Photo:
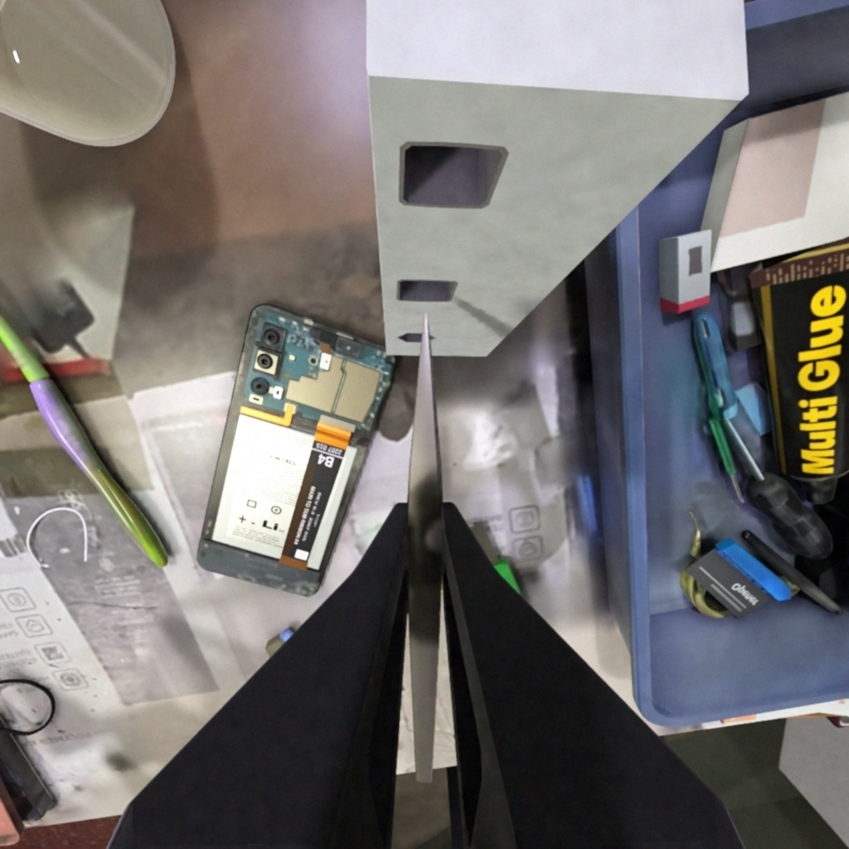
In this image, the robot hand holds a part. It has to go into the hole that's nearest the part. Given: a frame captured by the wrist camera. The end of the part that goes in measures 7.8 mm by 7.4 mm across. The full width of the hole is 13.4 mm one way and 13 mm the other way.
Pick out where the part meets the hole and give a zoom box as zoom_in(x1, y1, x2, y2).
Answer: zoom_in(300, 230, 540, 470)
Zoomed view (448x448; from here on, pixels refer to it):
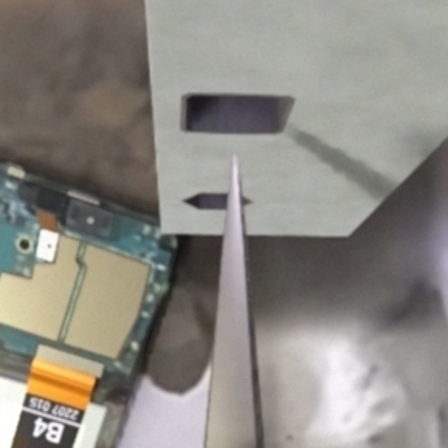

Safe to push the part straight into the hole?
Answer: No. Swing the part's back end 13° toward the camera, pivoting on its leading end. Twist it 12° clockwise, as seen from its back end. Shift the part 4.7 mm away from the camera. Then slide it straight in.

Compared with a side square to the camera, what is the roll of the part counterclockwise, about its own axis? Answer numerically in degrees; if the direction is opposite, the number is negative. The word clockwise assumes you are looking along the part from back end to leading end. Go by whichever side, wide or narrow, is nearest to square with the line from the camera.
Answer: +7

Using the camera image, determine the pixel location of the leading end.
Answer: (235, 155)

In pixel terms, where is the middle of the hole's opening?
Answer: (235, 115)

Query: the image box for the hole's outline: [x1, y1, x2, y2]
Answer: [185, 94, 291, 133]

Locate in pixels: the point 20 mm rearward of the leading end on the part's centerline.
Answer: (234, 308)

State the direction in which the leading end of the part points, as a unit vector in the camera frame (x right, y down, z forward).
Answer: [0.00, -0.99, -0.17]

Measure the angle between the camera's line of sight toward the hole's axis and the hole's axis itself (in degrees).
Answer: 68°

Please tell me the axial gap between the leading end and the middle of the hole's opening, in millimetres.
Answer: 7.2 mm

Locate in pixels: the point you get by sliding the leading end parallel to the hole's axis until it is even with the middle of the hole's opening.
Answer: (235, 101)

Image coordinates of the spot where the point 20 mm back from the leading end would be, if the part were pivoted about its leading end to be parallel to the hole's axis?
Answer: (236, 307)
